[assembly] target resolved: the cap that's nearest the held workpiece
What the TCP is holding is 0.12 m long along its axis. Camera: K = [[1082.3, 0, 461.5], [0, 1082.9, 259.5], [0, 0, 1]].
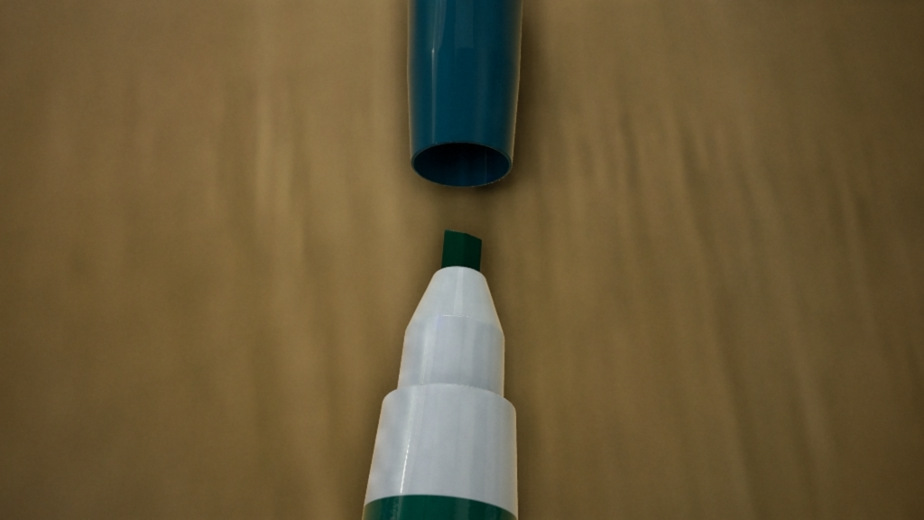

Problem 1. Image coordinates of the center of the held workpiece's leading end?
(459, 228)
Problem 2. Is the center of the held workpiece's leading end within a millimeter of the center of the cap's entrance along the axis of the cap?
no
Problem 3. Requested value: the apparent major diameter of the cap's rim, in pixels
95
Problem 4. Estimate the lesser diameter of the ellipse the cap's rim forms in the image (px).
43
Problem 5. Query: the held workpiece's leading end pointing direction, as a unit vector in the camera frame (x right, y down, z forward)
[0.07, -0.88, 0.47]
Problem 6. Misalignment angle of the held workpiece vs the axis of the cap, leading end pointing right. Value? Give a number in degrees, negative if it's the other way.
3
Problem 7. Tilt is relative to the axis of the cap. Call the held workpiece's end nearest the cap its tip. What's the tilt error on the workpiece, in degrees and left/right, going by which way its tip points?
3° right
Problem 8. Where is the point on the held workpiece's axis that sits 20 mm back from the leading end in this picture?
(447, 373)
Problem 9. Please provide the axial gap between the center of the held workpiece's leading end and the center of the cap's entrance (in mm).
12
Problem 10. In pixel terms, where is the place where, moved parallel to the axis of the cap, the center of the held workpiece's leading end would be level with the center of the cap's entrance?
(461, 148)
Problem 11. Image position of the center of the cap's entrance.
(461, 165)
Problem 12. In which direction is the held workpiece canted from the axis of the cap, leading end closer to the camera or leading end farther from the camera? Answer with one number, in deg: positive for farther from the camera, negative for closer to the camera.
6
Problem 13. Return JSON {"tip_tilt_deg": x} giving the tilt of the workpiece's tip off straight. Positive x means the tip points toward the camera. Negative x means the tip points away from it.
{"tip_tilt_deg": -6}
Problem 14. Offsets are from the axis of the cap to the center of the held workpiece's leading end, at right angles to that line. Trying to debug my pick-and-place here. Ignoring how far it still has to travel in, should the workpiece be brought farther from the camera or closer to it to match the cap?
Farther
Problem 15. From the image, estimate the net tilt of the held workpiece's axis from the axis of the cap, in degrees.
7
